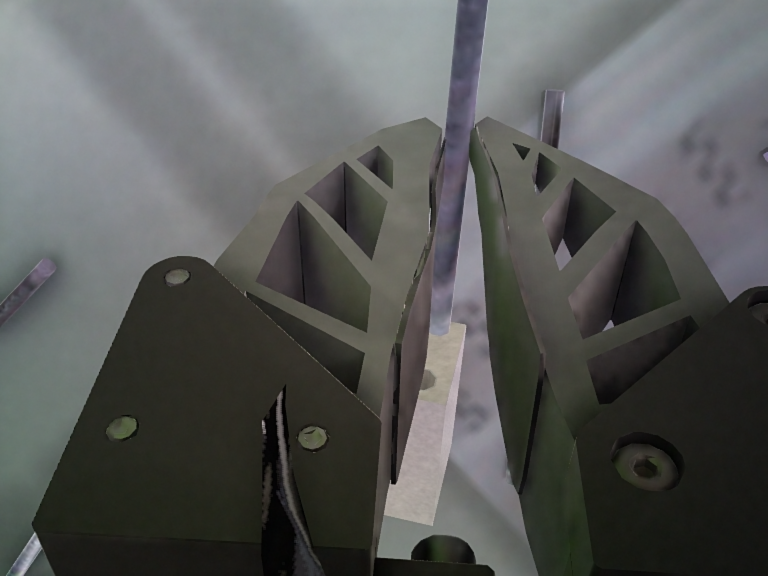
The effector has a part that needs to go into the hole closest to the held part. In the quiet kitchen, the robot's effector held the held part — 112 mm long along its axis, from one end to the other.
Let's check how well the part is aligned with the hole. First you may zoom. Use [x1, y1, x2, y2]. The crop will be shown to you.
[270, 190, 550, 470]
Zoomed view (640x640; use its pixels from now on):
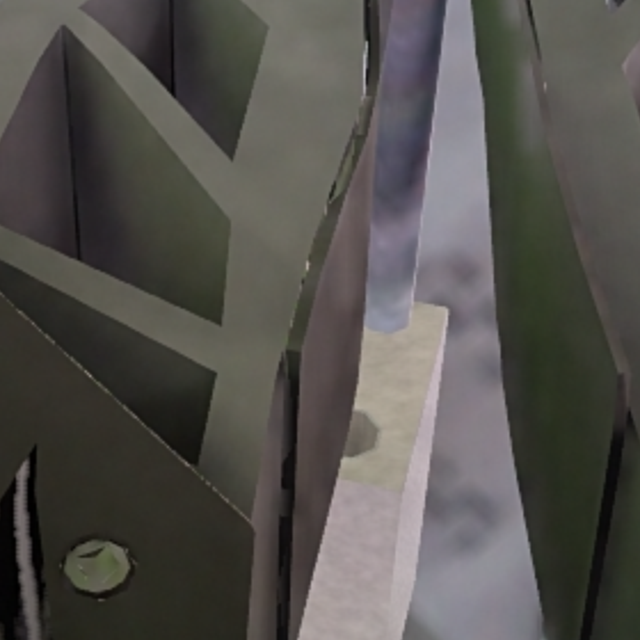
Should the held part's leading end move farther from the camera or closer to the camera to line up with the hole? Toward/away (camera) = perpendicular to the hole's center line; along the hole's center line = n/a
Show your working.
Leading end at [384, 315], hole at [345, 432]
Gap along the axis ≈ 18.0 mm
Pushed straight in, it lands at [371, 456]
Its miss has a component of 21.1 px closer to the camera
Scale that way ≈ 7.9 px/mm
Offset = 21.1 / 7.9 = 2.7 mm
So: farther
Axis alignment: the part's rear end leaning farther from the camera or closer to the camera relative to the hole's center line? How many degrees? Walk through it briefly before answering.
Leading end at [384, 315]
20 mm back along its center line: [404, 125]
If it were straight, that would be at [401, 133]
The difference has a component of 8.6 px farther from the camera
At about 7.63 px/mm, that's 8.6 / 7.63 = 1.1 mm
Its rear end leans asin(1.1 / 20) = 3° that way, so its leading end points closer to the camera
So: farther, 3°
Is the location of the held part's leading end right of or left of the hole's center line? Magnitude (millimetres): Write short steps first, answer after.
Leading end at [384, 315], hole at [345, 432]
Gap along the axis ≈ 18.0 mm
Pushed straight in, it lands at [371, 456]
Its miss has a component of 27.5 px right
Scale that way ≈ 10.73 px/mm
Offset = 27.5 / 10.73 = 2.6 mm
So: right, 2.6 mm
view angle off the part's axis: 50°
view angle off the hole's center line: 43°
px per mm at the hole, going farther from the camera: 7.8
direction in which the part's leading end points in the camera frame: [-0.04, 0.79, 0.61]
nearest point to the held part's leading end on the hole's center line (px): [356, 292]
